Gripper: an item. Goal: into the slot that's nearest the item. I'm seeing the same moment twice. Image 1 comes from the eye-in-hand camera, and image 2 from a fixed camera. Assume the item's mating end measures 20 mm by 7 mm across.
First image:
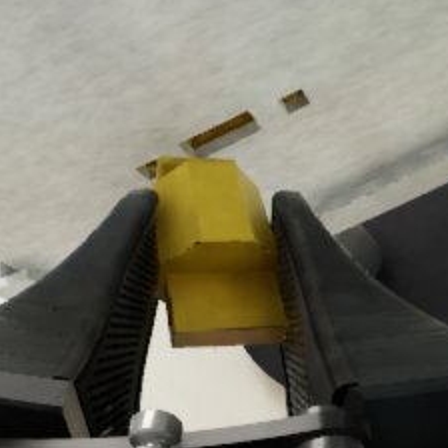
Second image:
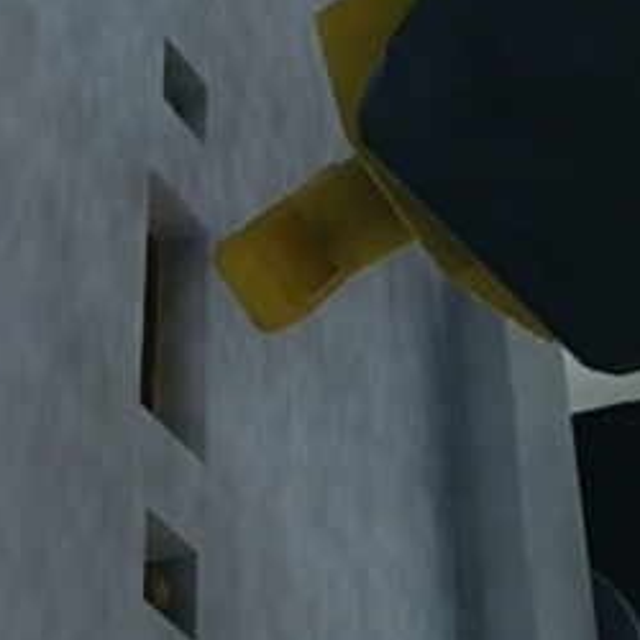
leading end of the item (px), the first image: [195, 166]
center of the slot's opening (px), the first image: [220, 137]
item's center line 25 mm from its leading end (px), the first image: [209, 236]
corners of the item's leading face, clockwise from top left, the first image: [158, 154], [236, 157], [231, 178], [155, 175]
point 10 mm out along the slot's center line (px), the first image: [226, 166]
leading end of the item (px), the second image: [280, 258]
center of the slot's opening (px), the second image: [178, 310]
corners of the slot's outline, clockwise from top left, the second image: [153, 172], [209, 232], [205, 456], [144, 398]
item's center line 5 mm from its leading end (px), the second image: [339, 223]
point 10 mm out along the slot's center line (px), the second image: [299, 276]
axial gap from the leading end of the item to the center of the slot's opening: 13 mm
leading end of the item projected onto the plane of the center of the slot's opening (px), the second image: [120, 305]
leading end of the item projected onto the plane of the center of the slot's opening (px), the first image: [190, 129]
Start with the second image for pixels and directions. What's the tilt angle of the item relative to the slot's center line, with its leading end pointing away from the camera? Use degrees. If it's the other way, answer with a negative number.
5
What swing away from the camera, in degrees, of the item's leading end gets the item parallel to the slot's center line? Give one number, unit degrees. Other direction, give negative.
-5
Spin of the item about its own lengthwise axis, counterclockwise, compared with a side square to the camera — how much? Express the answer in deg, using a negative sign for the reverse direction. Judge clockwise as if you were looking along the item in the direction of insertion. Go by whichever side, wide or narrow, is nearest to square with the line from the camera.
3
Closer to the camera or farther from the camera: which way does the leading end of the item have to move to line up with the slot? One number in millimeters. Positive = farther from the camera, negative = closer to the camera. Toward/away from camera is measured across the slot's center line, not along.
10
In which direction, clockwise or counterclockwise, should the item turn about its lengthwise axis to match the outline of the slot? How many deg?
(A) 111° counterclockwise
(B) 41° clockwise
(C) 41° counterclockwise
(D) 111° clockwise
C
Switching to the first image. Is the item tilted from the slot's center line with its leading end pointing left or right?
left
